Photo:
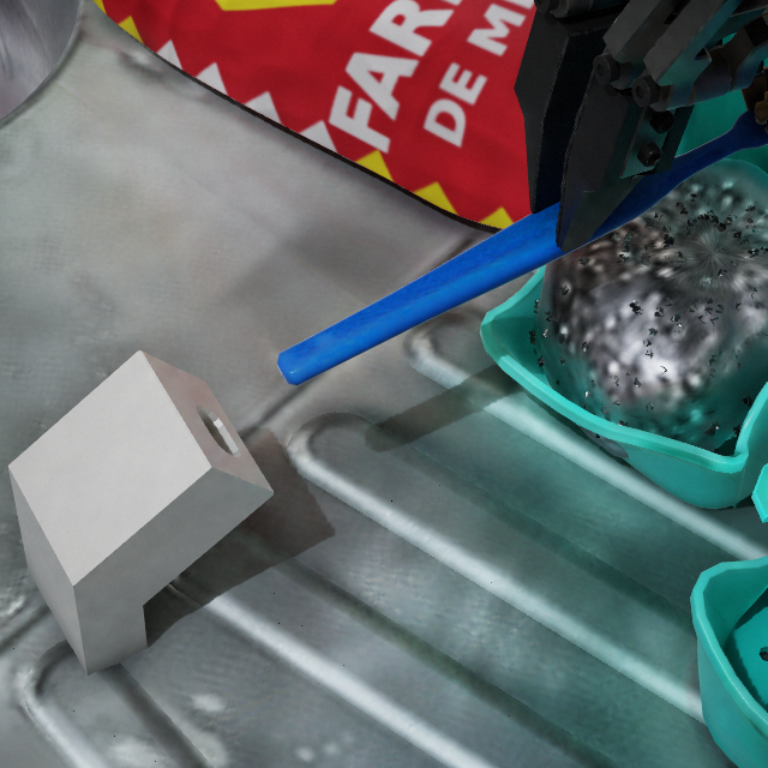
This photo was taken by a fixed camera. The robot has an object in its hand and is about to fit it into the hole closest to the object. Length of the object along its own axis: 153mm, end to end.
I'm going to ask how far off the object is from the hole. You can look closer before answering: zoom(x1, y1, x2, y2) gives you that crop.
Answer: zoom(110, 230, 440, 560)
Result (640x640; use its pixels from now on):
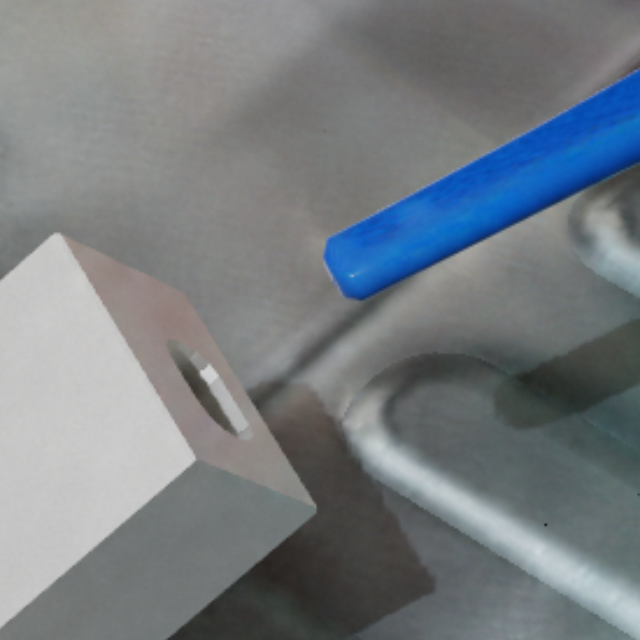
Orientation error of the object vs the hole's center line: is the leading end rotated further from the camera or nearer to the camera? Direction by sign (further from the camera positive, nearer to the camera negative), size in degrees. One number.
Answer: -23
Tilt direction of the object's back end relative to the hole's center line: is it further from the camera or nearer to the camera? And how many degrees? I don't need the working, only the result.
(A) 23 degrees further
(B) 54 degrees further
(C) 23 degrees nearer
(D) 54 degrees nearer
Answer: A
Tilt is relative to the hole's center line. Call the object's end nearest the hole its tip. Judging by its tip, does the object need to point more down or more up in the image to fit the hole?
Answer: down
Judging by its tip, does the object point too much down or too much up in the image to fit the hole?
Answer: up
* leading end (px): (333, 276)
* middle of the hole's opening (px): (209, 389)
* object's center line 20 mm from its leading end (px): (478, 199)
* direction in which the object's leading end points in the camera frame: [-0.86, 0.46, -0.20]
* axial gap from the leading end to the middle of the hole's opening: 21.0 mm
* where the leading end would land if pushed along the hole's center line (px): (205, 386)
